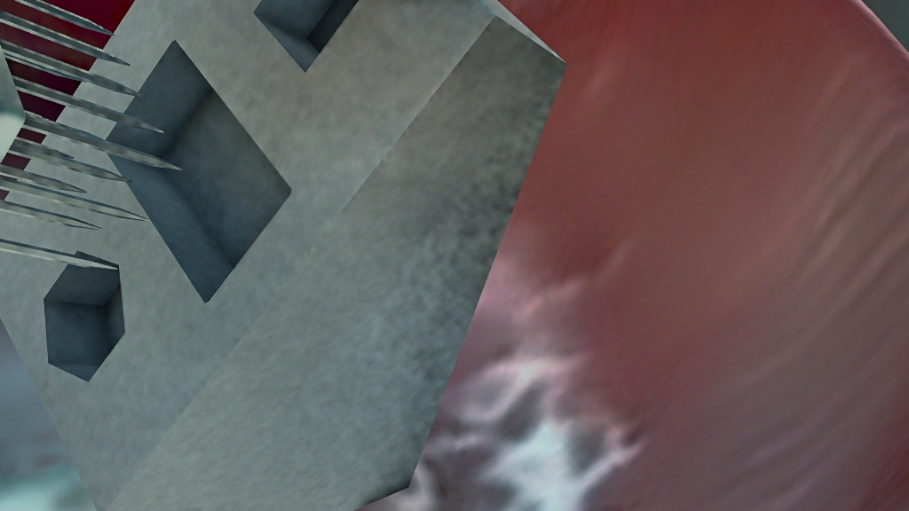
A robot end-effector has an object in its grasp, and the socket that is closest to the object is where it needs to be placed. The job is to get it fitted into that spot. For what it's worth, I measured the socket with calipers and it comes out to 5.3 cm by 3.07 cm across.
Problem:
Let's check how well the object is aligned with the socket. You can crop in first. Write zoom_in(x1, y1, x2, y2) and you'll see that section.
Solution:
zoom_in(0, 0, 500, 500)
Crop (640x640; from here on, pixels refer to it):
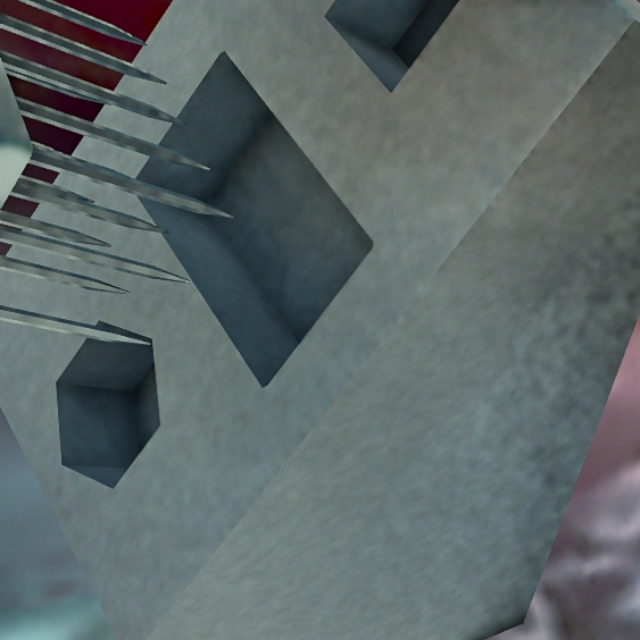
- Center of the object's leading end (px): (148, 186)
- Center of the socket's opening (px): (242, 212)
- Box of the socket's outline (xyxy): [130, 49, 375, 390]
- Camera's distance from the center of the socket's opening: 21.3 cm
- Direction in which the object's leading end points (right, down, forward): [0.65, 0.20, 0.73]
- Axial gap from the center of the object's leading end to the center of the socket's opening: 19.0 mm
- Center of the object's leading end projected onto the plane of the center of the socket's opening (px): (243, 213)
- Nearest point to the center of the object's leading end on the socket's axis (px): (147, 185)
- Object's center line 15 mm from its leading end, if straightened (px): (60, 162)
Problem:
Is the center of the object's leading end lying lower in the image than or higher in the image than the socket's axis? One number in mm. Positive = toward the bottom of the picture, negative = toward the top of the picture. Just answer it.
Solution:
0.1
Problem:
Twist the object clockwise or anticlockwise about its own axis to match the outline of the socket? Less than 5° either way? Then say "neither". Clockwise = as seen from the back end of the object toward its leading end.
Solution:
neither
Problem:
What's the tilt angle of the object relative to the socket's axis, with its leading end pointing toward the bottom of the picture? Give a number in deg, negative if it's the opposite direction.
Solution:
2
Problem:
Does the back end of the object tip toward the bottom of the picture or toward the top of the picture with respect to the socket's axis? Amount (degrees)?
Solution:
Up, 2°
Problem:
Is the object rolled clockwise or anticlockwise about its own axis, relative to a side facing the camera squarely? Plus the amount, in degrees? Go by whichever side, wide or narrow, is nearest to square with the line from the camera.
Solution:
Clockwise, 29°
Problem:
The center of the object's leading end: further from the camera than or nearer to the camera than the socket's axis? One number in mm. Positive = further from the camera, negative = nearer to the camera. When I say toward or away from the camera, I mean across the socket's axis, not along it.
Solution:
-0.3
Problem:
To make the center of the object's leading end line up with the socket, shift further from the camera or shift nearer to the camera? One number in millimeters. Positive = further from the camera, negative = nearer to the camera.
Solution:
0.3
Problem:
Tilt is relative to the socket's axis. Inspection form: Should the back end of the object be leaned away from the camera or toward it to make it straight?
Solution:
The back end should be leaned 9° toward the camera.
